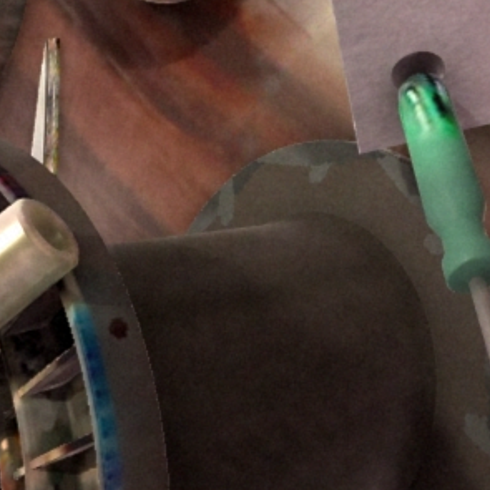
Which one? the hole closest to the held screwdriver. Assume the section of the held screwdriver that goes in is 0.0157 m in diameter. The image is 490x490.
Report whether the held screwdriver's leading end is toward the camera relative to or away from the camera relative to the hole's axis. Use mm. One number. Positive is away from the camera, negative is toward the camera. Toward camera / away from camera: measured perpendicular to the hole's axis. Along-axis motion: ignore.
+3.0

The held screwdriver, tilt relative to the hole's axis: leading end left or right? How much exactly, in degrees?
1° left

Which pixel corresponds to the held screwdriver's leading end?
(419, 85)

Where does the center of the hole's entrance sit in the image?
(418, 72)

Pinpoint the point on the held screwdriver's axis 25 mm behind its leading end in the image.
(438, 146)

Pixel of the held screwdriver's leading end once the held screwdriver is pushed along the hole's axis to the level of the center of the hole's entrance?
(418, 80)

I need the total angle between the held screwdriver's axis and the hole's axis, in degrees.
1
